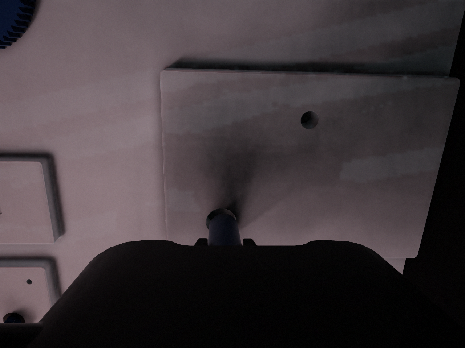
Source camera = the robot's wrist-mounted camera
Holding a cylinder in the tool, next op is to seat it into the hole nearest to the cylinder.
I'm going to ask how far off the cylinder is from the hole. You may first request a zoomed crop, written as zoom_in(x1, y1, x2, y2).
zoom_in(170, 180, 270, 280)
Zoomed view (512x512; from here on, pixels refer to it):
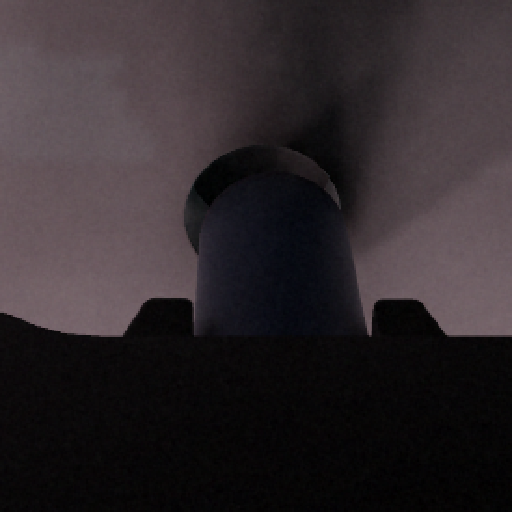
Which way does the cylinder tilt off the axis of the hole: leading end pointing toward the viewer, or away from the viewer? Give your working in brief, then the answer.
Leading end at (273, 241)
20 mm back along its center line: (278, 309)
If it were straight, that would be at (279, 341)
The difference has a component of 30.4 px toward the viewer
At about 8.99 px/mm, that's 30.4 / 8.99 = 3.4 mm
Its rear end leans asin(3.4 / 20) = 10° that way, so its leading end points away from the viewer
Answer: away
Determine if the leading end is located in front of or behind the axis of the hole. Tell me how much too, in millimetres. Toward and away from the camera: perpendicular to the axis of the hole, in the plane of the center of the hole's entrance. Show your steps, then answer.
Leading end at (273, 241), hole at (262, 216)
Gap along the axis ≈ 3.0 mm
Pushed straight in, it lands at (273, 228)
Its miss has a component of 13.3 px away from the viewer
Scale that way ≈ 8.16 px/mm
Offset = 13.3 / 8.16 = 1.6 mm
Answer: behind, 1.6 mm
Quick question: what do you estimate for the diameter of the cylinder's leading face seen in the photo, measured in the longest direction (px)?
149 px
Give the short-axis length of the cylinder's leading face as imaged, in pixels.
141 px
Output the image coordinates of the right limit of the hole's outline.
(340, 211)
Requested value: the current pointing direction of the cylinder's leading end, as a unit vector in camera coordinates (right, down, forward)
[-0.05, -0.18, 0.98]
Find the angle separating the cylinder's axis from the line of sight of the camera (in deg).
19°
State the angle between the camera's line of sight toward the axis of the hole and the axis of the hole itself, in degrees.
28°
